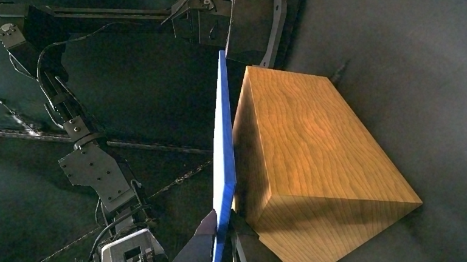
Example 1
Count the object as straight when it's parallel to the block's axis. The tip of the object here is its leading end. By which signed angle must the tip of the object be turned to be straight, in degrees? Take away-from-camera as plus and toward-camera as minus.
+1.6°
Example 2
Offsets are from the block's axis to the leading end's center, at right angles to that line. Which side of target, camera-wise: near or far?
Near.
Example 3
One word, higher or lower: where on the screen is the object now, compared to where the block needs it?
higher
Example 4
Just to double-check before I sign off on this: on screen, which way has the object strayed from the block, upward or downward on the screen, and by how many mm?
Upward, 6.1 mm
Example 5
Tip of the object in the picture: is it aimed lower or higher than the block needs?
higher
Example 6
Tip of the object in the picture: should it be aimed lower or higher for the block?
lower
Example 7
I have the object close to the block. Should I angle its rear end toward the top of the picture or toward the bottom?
Top
